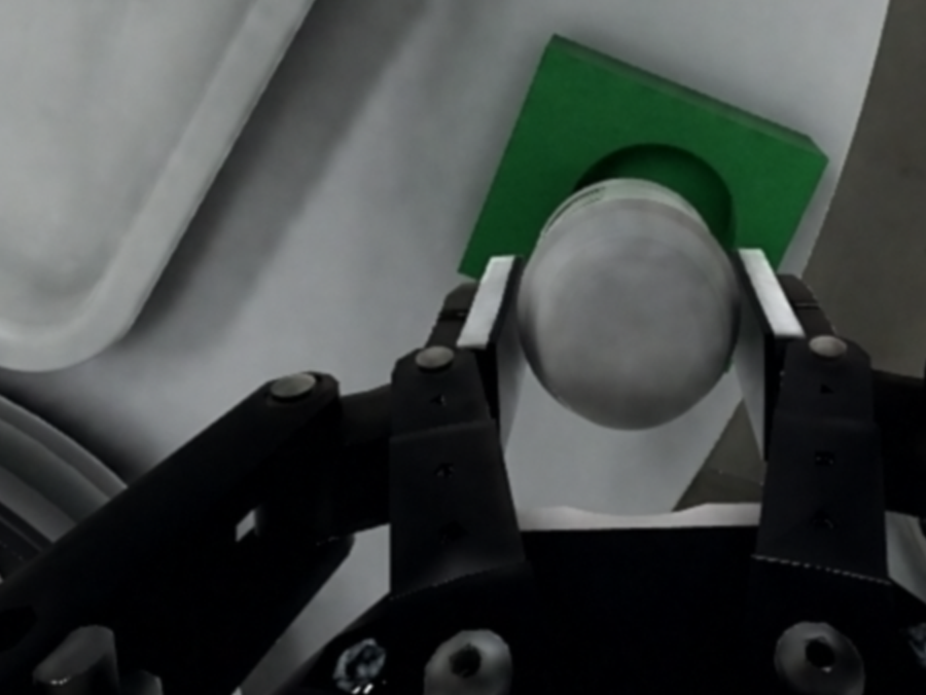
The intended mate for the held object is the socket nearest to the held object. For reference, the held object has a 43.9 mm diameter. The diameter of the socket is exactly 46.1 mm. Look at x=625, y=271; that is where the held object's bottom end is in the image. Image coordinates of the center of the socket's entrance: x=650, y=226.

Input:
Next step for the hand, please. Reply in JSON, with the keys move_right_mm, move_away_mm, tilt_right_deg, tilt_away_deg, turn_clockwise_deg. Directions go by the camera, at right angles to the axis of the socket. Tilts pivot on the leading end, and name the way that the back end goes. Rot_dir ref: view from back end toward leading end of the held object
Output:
{"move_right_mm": 6.8, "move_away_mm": -1.4, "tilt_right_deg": -1, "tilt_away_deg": 17, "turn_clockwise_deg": 0}
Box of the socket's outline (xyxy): [565, 143, 736, 305]
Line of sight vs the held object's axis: 7.7°
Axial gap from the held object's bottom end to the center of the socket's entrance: 24.1 mm
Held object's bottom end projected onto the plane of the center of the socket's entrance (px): x=625, y=232
